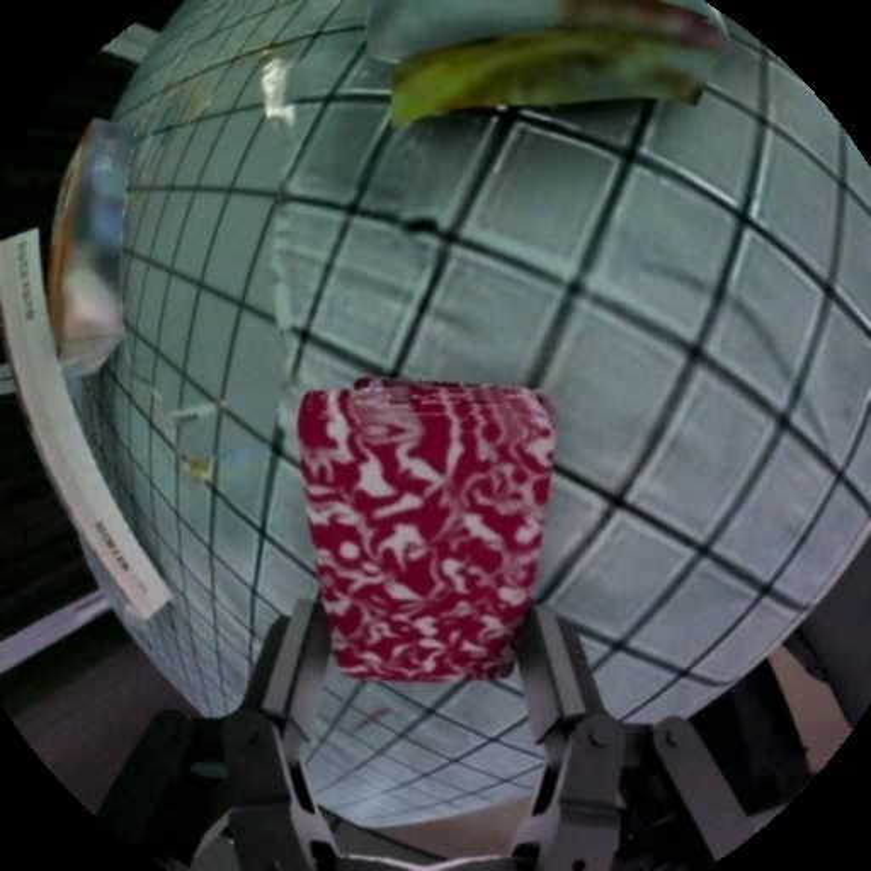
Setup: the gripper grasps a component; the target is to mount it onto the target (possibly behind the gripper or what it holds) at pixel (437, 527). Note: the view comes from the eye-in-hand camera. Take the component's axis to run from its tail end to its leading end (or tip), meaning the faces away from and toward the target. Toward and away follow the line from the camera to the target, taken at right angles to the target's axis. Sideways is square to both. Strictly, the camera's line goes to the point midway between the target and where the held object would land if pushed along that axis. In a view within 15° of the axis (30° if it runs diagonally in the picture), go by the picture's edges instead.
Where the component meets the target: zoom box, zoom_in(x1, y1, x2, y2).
zoom_in(170, 300, 660, 790)
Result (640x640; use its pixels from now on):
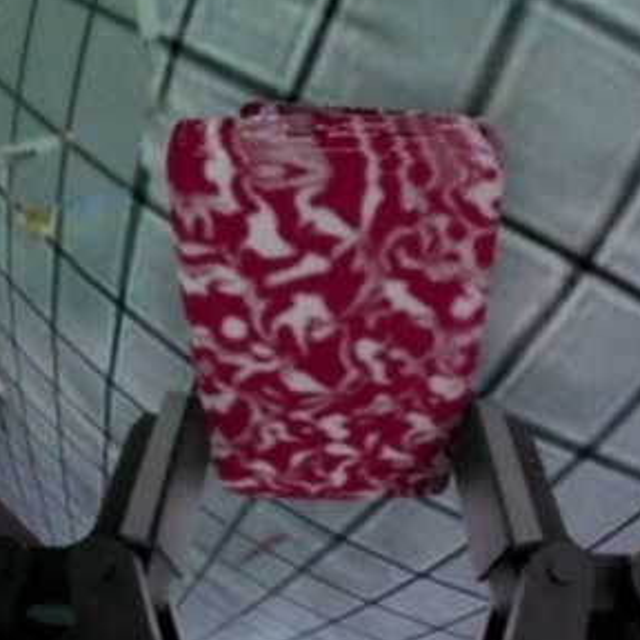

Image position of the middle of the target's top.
(349, 297)

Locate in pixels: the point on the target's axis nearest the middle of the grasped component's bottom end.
(326, 327)

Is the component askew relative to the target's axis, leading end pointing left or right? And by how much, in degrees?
18 degrees left

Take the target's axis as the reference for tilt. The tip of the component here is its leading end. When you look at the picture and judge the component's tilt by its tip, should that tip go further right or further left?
The tip should go further right.

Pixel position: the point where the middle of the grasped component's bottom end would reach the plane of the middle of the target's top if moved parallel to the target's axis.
(350, 299)

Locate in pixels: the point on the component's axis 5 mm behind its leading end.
(328, 342)

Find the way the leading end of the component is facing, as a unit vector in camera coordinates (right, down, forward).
[-0.03, -0.24, 0.97]

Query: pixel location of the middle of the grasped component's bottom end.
(328, 329)

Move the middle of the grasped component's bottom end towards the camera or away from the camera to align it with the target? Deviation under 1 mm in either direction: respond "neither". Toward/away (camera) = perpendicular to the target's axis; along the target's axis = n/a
neither

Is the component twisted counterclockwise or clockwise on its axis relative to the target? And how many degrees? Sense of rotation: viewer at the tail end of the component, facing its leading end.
2 degrees counterclockwise

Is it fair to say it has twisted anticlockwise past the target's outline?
Yes

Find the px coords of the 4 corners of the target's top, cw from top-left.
(237, 100), (499, 118), (445, 453), (252, 402)

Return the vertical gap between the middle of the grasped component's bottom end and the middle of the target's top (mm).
14.1

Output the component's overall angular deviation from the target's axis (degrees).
21
